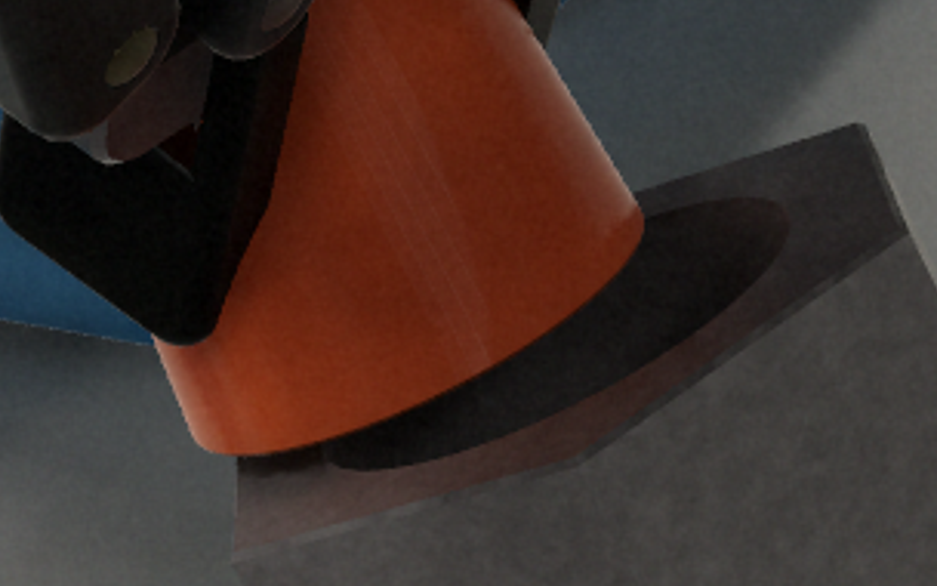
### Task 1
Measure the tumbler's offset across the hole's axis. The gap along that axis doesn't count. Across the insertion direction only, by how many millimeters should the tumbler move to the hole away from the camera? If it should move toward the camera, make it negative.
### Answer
-12 mm
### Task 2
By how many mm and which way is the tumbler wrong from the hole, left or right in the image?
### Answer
10 mm left
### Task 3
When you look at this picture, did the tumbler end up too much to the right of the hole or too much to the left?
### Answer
left
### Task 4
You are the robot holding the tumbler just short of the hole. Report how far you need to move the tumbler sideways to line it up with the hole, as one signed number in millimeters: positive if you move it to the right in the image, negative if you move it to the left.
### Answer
+10 mm
